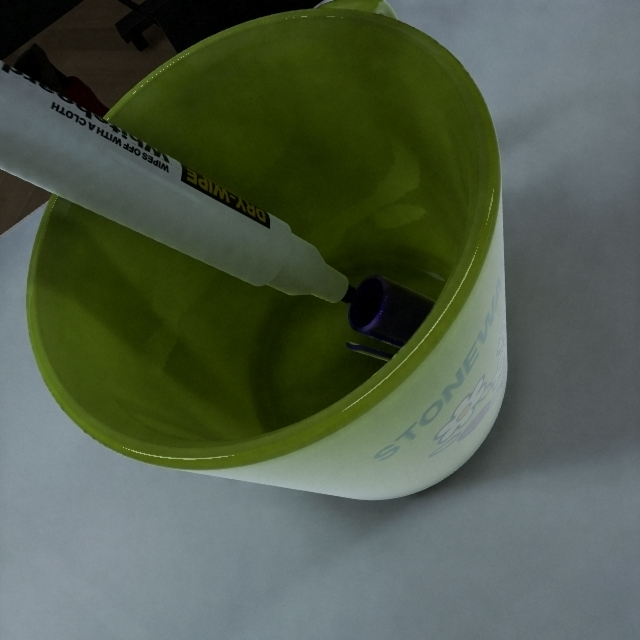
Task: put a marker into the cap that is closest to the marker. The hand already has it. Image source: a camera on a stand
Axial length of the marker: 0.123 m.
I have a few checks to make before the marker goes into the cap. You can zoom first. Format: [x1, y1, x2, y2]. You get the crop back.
[250, 220, 430, 400]
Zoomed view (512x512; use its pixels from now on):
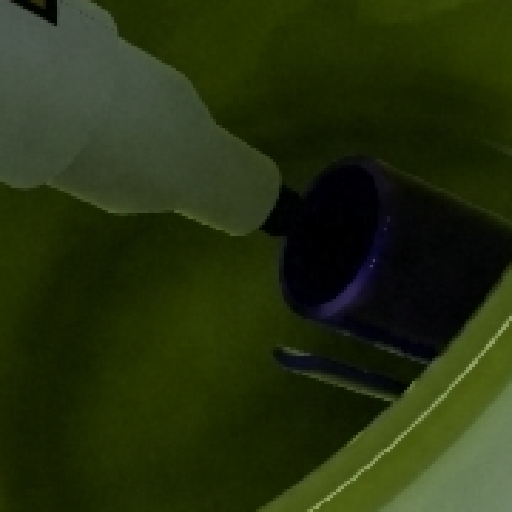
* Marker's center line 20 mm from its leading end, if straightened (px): (116, 146)
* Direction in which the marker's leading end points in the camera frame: [0.73, 0.32, 0.61]
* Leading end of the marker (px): (309, 227)
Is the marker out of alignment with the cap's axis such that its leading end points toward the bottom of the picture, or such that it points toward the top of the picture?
Down
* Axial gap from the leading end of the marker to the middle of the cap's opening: 2.4 mm
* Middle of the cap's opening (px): (330, 235)
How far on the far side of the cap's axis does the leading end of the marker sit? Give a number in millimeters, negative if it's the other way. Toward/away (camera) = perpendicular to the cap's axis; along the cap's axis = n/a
-0.2
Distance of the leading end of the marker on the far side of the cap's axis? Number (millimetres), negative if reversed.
-0.2
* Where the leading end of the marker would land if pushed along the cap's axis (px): (330, 235)
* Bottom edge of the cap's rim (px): (301, 304)
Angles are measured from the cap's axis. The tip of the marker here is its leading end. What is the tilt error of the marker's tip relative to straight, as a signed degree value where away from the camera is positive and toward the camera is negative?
+8°
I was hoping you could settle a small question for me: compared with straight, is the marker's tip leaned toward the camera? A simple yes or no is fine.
No
